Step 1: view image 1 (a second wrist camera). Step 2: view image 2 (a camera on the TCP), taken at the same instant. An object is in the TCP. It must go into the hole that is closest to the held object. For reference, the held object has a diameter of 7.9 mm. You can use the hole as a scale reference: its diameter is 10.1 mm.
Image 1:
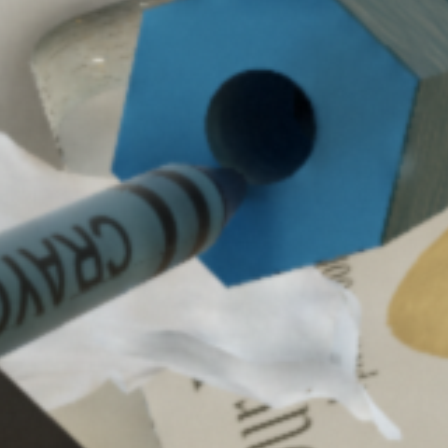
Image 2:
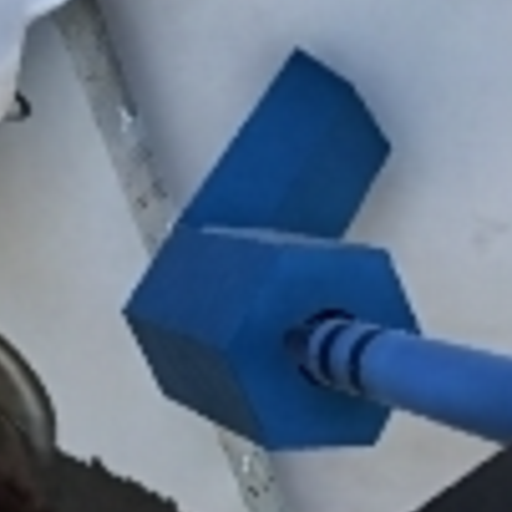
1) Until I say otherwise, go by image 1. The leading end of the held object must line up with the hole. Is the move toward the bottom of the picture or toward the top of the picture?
Up
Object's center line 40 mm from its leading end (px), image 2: (463, 387)
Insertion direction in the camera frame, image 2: [-0.44, -0.07, 0.89]
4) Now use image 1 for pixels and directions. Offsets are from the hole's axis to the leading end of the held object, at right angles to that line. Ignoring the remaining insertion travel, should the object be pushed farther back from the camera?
No.
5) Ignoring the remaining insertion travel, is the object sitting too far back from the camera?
Yes.
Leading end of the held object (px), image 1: (230, 187)
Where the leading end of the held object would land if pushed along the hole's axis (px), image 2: (291, 339)
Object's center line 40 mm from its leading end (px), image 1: (38, 276)
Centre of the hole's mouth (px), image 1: (260, 127)
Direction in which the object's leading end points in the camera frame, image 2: [-0.39, -0.04, 0.92]
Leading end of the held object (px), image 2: (294, 339)
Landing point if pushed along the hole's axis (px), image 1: (233, 186)
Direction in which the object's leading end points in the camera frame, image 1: [0.34, -0.16, 0.93]
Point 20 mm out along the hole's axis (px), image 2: (415, 375)
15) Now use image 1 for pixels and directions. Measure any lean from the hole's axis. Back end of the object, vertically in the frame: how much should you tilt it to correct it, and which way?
1.7°, up
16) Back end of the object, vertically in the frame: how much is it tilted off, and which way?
1.7°, down
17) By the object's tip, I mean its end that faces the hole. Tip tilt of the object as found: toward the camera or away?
As found, the tip is tilted 3.2° toward the camera.
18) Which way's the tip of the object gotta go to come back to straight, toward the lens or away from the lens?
Away
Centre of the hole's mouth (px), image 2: (331, 348)
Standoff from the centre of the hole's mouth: 1 mm
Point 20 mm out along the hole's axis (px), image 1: (186, 149)
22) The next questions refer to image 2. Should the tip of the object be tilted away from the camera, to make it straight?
No
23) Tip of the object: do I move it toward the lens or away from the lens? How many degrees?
Toward the lens, 3.5°
